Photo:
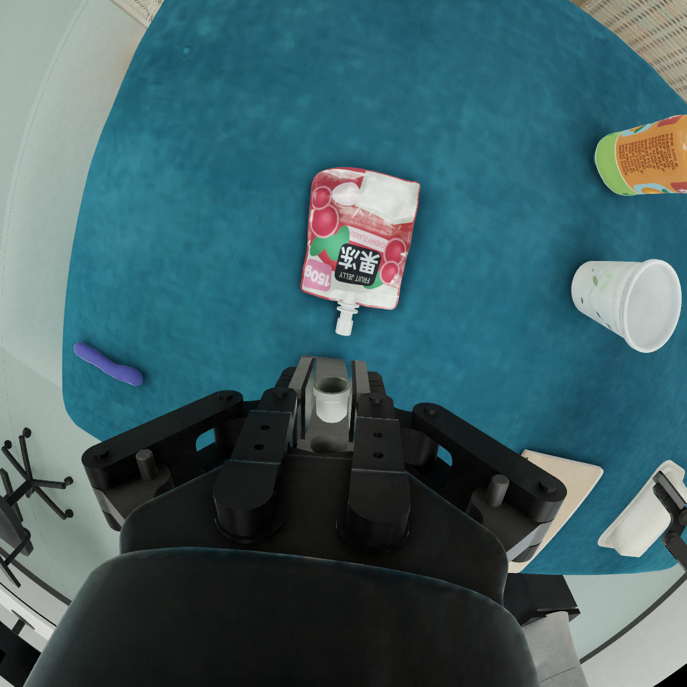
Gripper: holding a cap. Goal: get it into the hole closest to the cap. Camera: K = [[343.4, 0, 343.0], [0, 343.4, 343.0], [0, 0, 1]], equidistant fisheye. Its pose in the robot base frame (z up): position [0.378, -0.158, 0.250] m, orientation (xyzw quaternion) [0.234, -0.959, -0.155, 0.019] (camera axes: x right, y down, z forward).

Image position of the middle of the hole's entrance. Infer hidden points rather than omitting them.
(329, 446)
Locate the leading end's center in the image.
(331, 415)
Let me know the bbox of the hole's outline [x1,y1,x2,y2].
[309, 435, 347, 457]
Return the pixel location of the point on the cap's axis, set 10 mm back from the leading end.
(331, 397)
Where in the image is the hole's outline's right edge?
(348, 448)
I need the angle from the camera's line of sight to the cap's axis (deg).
56
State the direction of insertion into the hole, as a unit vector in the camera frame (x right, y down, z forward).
[-0.14, 0.94, 0.31]
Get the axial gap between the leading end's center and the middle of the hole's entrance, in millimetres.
25.8
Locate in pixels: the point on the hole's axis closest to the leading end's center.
(335, 404)
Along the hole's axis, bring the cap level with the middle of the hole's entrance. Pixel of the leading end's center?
(325, 458)
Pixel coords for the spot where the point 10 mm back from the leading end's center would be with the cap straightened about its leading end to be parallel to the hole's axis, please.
(334, 397)
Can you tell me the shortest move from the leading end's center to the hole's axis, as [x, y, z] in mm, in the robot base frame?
[-1.1, -0.4, -11.4]
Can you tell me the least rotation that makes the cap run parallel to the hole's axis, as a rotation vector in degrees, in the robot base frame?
[4, 1, -6]
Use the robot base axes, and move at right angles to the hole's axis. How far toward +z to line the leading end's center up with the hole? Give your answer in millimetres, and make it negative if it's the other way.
-11.4
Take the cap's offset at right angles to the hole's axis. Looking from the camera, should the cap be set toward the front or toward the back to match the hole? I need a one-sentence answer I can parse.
It should be set toward the back.
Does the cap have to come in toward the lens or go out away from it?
out
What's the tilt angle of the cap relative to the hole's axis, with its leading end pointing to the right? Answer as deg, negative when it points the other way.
6
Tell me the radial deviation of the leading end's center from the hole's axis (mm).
11.5
